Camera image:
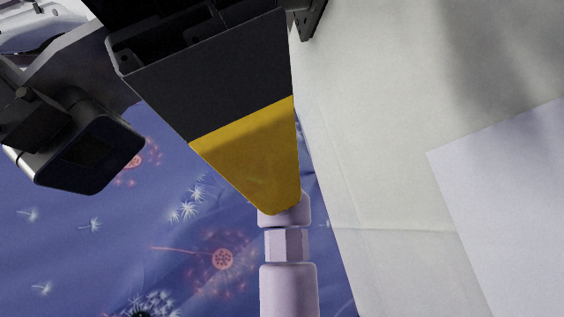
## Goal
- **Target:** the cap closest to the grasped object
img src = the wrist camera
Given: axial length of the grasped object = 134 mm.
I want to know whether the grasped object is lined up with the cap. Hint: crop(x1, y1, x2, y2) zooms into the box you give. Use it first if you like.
crop(210, 187, 340, 317)
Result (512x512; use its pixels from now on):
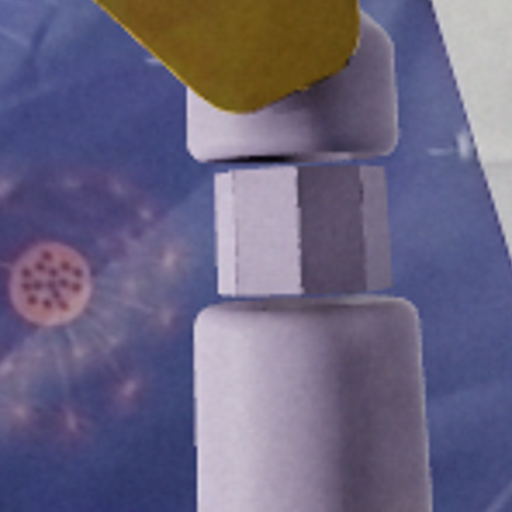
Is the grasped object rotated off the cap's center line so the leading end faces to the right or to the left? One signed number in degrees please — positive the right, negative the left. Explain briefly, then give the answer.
Leading end at (299, 171)
20 mm back along its center line: (309, 388)
If it were straight, that would be at (308, 387)
The difference has a component of 0.2 px to the right
At about 10.55 px/mm, that's 0.2 / 10.55 = 0.0 mm
Its tail end leans asin(0.0 / 20) = 0° that way
Final answer: 0
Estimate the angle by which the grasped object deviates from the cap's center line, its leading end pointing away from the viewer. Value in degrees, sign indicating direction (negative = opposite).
1
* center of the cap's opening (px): (294, 158)
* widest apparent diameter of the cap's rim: 180 px
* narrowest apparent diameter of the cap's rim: 9 px
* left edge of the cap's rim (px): (203, 161)
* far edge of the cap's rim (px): (294, 162)
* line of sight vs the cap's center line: 87 deg
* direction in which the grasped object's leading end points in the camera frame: [-0.04, -0.96, 0.29]
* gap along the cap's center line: 1.4 mm
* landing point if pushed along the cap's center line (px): (299, 156)
